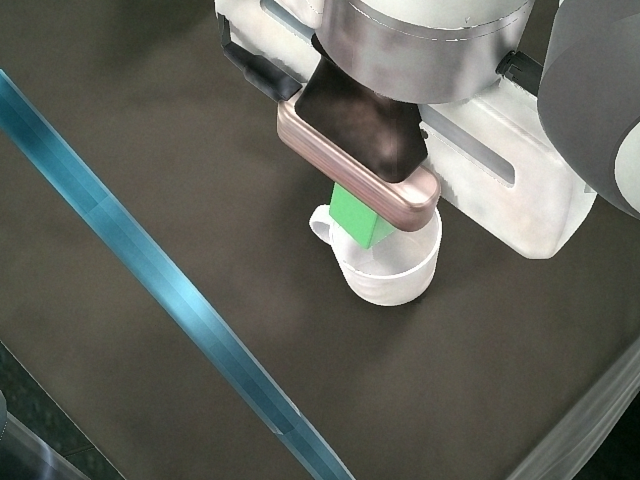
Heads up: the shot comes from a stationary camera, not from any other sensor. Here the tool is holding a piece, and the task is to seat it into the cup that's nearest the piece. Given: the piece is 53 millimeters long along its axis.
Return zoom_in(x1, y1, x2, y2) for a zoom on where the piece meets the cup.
zoom_in(260, 80, 540, 360)
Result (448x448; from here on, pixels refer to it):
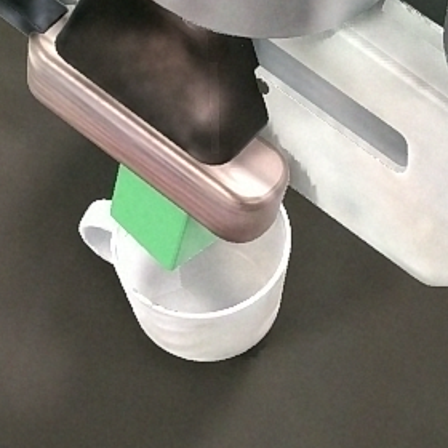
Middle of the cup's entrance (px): (200, 237)
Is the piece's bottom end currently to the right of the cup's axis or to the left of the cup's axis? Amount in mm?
Left, 9.4 mm
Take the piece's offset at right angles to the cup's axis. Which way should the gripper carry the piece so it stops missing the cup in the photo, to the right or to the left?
It should carry it to the right.
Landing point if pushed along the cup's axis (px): (173, 239)
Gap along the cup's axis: 13.6 mm
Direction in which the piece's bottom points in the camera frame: [-0.12, 0.56, 0.82]
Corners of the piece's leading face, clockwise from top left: (106, 214), (172, 170), (234, 228), (169, 274)
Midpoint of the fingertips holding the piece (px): (189, 155)
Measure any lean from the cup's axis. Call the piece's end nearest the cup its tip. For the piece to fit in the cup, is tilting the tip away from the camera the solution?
Yes
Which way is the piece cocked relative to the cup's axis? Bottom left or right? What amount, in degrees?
Left, 13.9°
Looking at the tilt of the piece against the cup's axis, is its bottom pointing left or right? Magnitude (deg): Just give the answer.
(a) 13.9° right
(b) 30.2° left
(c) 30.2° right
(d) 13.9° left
d
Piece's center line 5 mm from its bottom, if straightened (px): (169, 214)
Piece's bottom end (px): (170, 221)
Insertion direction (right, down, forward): [0.11, 0.46, 0.88]
